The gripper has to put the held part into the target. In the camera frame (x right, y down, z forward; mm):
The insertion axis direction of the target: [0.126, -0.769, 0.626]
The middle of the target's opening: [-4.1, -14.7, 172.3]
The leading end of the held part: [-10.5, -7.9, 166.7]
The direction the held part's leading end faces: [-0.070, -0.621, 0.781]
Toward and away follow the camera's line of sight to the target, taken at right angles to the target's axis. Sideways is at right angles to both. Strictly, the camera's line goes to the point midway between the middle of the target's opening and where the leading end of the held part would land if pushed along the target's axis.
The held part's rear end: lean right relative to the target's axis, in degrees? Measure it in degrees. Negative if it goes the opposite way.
+8.8
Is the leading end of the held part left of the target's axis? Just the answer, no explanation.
Yes
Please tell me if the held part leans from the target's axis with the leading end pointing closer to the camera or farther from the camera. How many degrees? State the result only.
Farther, 14.3°
